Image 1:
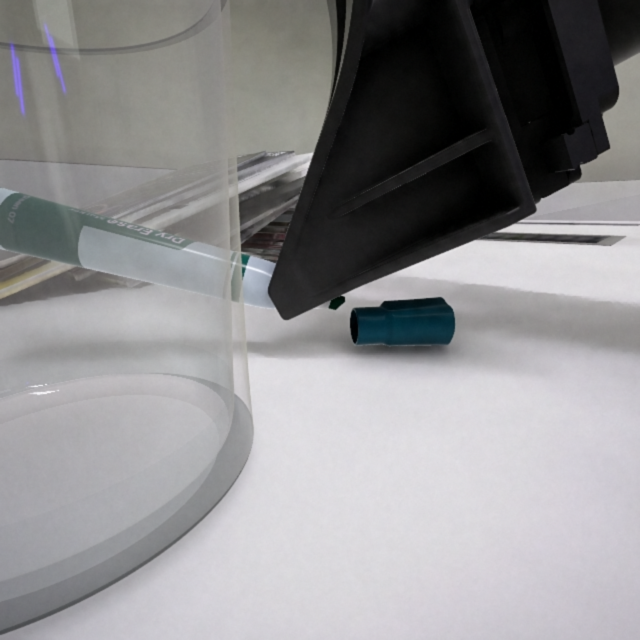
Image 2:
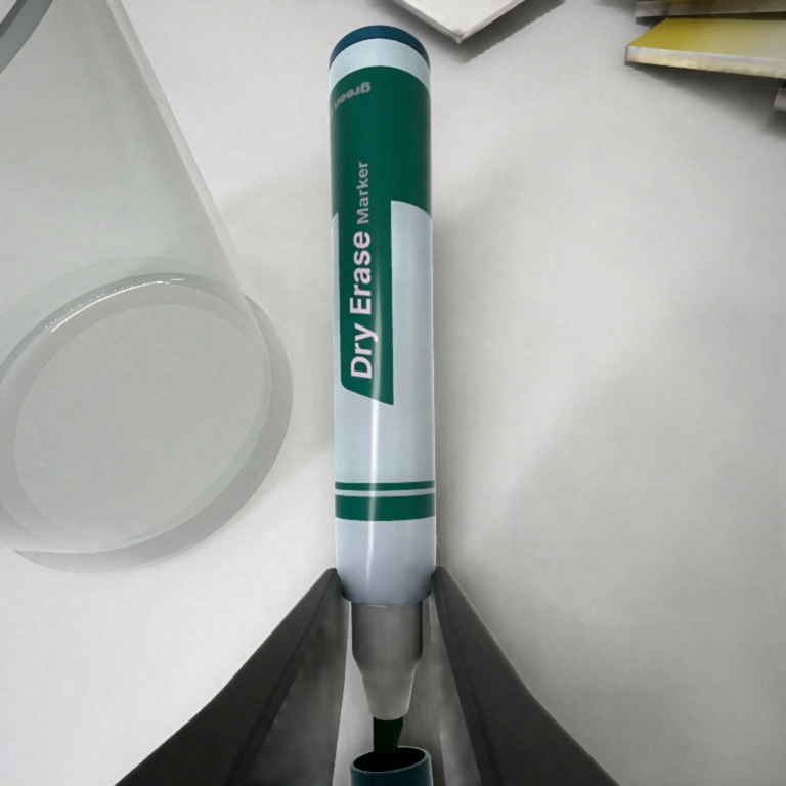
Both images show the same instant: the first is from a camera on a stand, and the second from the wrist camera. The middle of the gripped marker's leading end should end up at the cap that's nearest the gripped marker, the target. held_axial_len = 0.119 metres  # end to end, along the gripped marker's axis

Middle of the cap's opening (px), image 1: (354, 326)
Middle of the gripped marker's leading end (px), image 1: (343, 302)
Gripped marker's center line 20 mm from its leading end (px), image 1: (289, 288)
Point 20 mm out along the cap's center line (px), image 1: (299, 329)
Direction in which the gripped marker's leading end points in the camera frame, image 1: [0.96, 0.23, 0.12]
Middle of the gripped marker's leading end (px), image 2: (386, 747)
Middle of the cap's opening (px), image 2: (389, 758)
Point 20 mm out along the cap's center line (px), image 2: (378, 629)
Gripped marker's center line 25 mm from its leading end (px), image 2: (384, 581)
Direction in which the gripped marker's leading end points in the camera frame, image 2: [0.02, 0.99, -0.13]
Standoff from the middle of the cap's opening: 3.8 mm
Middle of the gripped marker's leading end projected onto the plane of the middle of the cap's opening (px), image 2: (389, 777)
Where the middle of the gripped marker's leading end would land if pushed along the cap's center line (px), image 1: (354, 302)
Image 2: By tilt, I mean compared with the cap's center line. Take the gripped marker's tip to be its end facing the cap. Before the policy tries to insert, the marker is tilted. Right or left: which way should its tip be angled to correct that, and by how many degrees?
Right, 4 degrees
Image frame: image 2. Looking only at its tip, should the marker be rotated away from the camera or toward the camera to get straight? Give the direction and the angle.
Toward the camera, 16°
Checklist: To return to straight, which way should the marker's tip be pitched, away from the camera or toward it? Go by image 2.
The tip should be pitched 16° toward the camera.
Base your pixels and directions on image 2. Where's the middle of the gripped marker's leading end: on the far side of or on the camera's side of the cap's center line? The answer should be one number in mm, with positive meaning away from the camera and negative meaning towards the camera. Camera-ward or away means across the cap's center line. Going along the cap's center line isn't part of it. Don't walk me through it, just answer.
-9.2
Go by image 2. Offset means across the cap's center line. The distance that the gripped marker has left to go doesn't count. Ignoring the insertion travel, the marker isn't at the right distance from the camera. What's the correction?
Move it farther from the camera.
